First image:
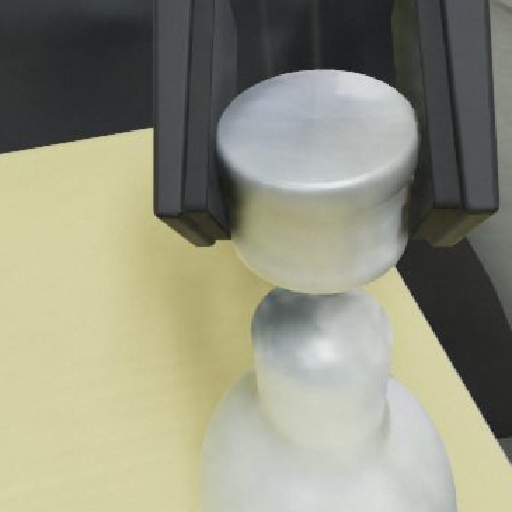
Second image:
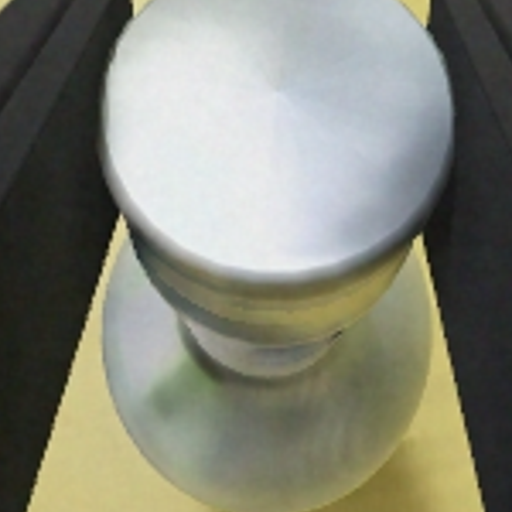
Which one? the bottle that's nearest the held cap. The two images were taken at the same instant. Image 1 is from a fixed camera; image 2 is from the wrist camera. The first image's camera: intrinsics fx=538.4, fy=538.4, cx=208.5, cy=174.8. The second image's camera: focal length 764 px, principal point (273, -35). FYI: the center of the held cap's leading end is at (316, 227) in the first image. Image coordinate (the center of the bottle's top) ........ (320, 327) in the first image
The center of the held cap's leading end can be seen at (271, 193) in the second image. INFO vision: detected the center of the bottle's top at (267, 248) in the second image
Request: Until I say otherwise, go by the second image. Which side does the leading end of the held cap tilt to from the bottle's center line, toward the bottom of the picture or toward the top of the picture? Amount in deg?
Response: down, 5°
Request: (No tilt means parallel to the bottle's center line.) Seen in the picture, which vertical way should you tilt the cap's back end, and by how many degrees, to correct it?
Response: Down, 5°
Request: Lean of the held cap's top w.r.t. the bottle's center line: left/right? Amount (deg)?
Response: right, 1°
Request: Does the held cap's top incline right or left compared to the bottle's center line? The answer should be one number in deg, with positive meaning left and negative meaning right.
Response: -1
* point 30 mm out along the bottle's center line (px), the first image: (318, 209)
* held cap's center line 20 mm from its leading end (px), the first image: (314, 132)
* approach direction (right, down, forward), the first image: [0.13, 0.80, 0.58]
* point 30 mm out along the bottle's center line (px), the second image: (268, 181)
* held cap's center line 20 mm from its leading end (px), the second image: (276, 104)
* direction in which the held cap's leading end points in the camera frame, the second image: [-0.02, 0.60, 0.80]
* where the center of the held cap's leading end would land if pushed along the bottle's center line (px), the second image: (270, 249)
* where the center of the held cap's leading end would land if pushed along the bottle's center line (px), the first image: (318, 326)
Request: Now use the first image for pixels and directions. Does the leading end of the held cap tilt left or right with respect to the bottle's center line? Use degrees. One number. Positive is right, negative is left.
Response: 1
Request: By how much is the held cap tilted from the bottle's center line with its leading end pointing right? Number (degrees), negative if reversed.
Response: 1
